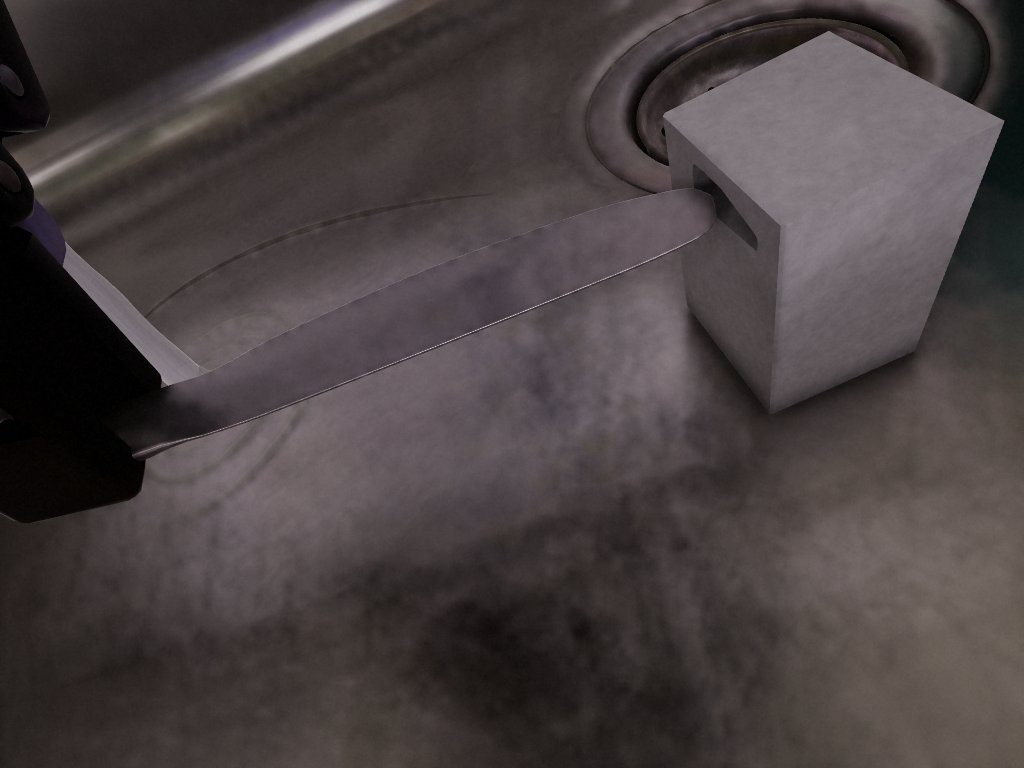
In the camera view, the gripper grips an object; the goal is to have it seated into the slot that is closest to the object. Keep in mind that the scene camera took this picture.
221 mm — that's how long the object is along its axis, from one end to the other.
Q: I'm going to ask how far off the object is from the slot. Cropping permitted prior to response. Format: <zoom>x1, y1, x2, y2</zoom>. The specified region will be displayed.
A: <zoom>500, 70, 900, 470</zoom>
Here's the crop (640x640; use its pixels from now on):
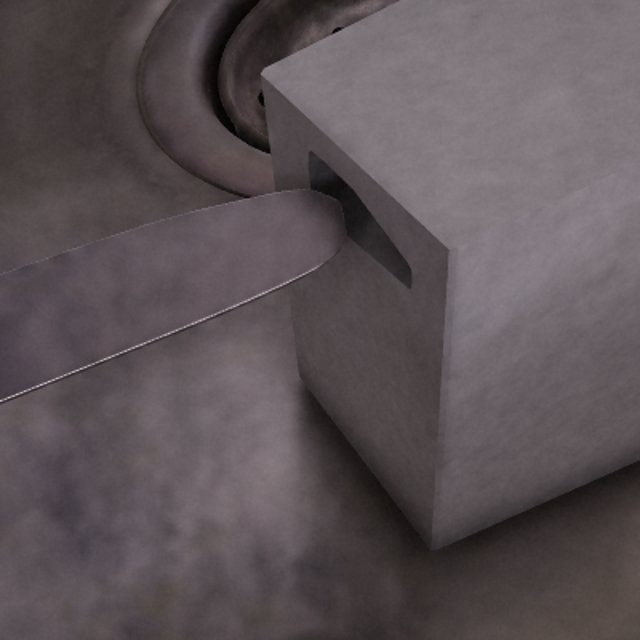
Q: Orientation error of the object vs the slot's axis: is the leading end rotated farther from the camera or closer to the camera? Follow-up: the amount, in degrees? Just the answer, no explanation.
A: 1 degree closer
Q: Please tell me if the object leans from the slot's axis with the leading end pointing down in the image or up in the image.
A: down
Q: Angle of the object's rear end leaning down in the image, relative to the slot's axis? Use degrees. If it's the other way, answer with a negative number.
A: -4
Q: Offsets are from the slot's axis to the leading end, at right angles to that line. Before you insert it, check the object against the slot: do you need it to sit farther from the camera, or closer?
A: Closer
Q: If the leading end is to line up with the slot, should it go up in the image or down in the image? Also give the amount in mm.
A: 1.7 mm down
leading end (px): (343, 208)
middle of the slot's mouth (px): (356, 220)
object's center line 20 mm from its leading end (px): (156, 282)
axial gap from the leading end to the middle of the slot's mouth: 0.4 mm
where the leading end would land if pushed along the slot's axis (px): (347, 206)
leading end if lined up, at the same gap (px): (352, 222)
